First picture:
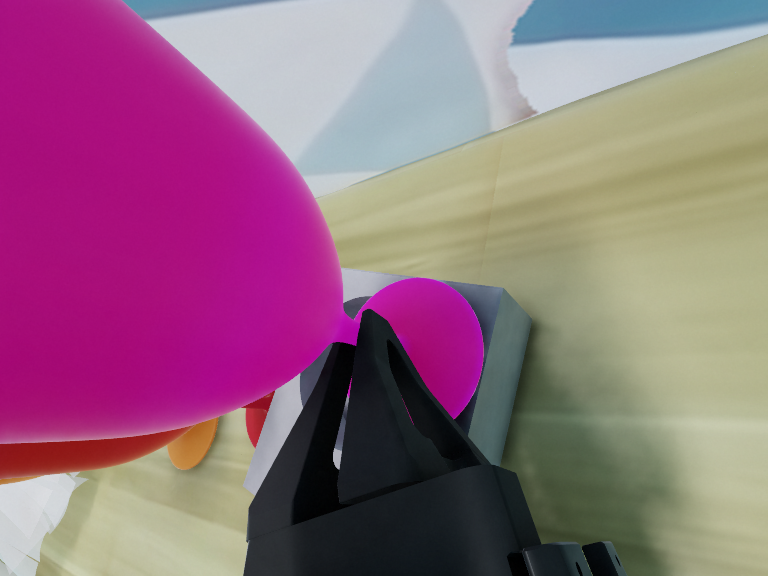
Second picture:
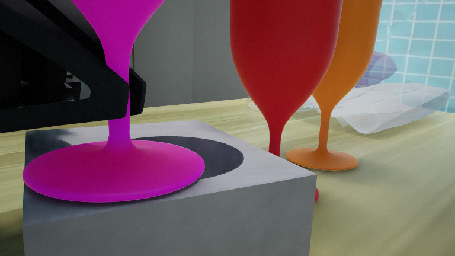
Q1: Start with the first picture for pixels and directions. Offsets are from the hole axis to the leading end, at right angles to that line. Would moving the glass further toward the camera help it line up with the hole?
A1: No
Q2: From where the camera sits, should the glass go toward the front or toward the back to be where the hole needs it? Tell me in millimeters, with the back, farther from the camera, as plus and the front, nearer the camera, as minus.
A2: +28.1 mm
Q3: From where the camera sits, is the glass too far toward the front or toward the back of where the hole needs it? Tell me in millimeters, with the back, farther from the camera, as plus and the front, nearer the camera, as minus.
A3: -28.1 mm
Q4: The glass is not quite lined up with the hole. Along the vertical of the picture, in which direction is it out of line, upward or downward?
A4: Upward
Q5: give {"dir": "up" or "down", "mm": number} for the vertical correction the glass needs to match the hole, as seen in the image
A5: {"dir": "down", "mm": 14.5}
